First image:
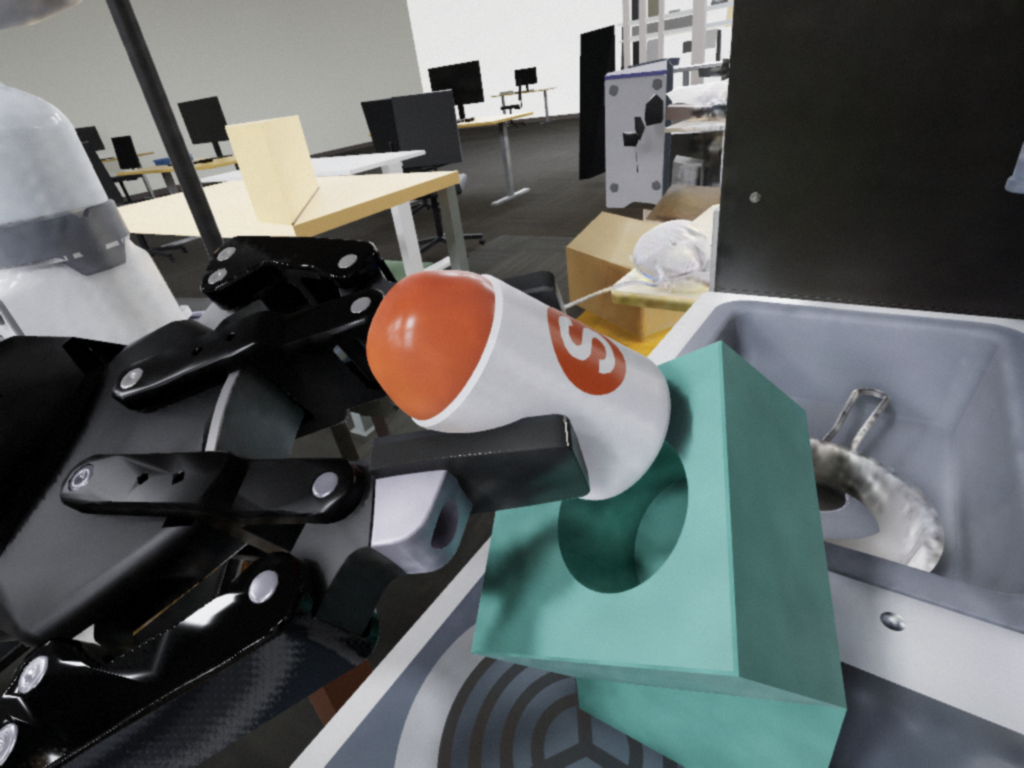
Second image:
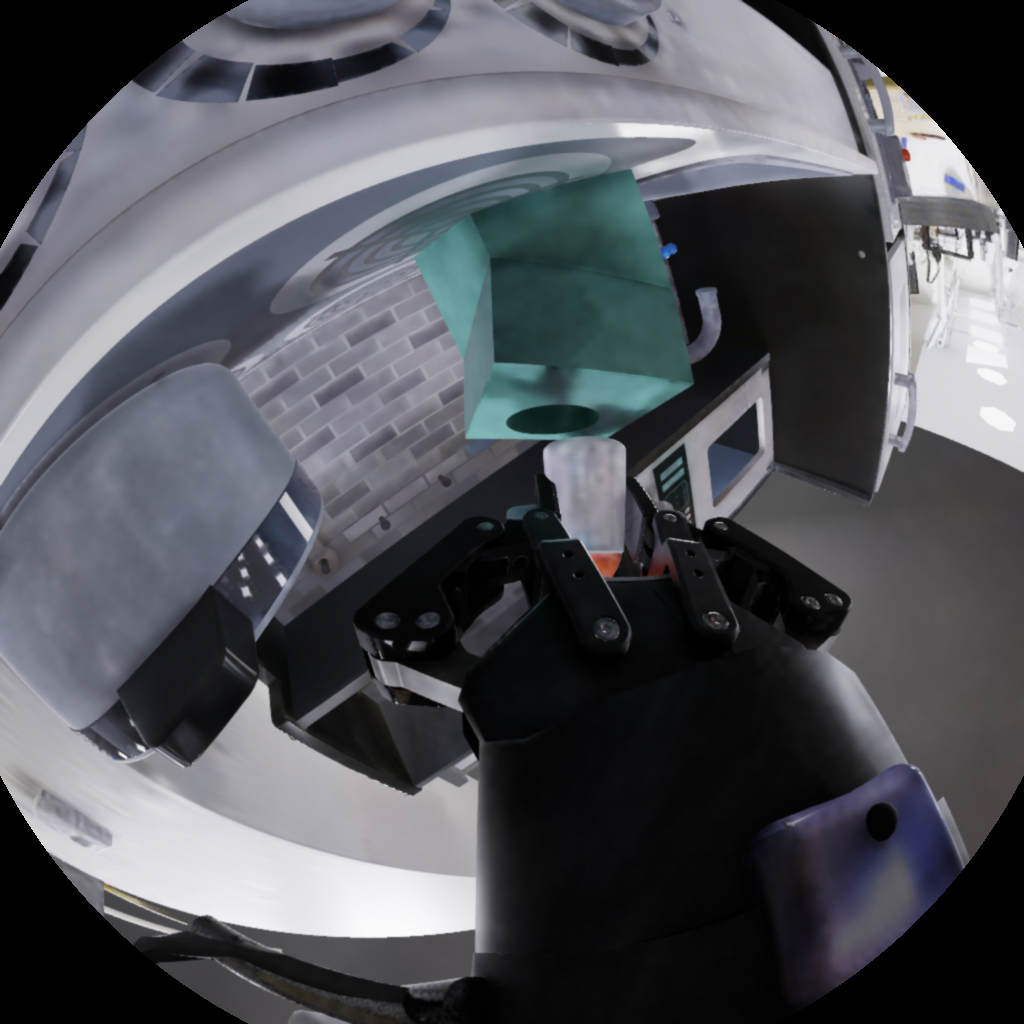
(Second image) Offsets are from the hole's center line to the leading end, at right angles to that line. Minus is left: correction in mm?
-12.3 mm

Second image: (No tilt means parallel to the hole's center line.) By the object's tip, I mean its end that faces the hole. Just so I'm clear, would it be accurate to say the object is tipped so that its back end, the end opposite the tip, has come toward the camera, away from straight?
Yes

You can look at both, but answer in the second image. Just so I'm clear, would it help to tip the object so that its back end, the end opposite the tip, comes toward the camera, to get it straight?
No

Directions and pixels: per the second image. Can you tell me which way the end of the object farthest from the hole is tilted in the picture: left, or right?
Left

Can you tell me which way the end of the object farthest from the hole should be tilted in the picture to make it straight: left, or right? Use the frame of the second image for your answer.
Right

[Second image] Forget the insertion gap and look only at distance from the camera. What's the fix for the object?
Move it toward the camera.

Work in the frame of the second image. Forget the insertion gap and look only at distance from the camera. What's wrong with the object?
Too far from the camera.
